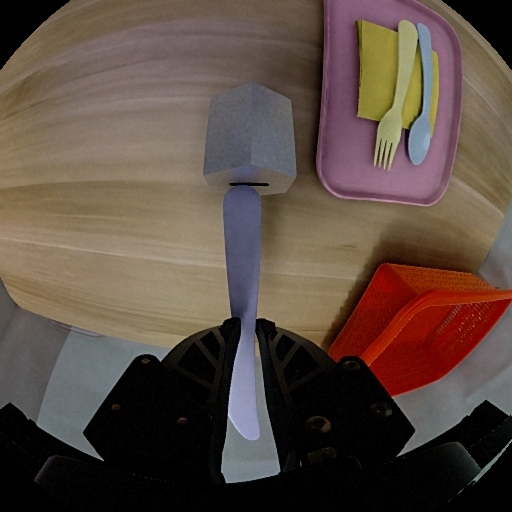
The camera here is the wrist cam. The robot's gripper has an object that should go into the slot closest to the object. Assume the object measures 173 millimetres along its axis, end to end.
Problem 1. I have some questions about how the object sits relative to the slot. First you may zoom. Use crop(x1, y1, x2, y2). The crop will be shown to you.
crop(130, 160, 330, 360)
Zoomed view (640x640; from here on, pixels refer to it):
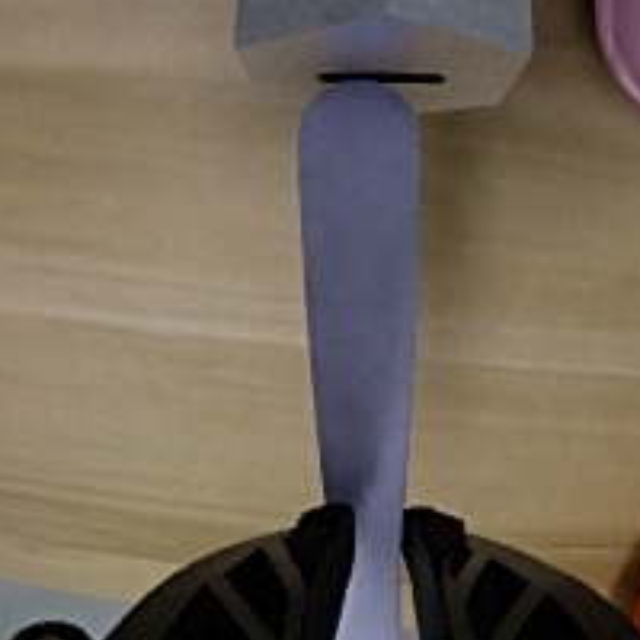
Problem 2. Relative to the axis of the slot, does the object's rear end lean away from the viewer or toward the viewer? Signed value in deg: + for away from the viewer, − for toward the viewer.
4
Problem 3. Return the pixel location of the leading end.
(360, 80)
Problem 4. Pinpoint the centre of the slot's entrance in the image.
(381, 77)
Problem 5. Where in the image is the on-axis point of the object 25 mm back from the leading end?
(358, 231)
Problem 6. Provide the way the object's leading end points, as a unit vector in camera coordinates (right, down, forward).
[0.01, -1.00, -0.06]
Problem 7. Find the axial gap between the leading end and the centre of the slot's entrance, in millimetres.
1.8
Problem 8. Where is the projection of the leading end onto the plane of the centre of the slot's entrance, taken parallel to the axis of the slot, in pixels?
(361, 70)
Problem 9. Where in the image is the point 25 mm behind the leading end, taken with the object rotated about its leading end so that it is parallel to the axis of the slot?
(359, 230)
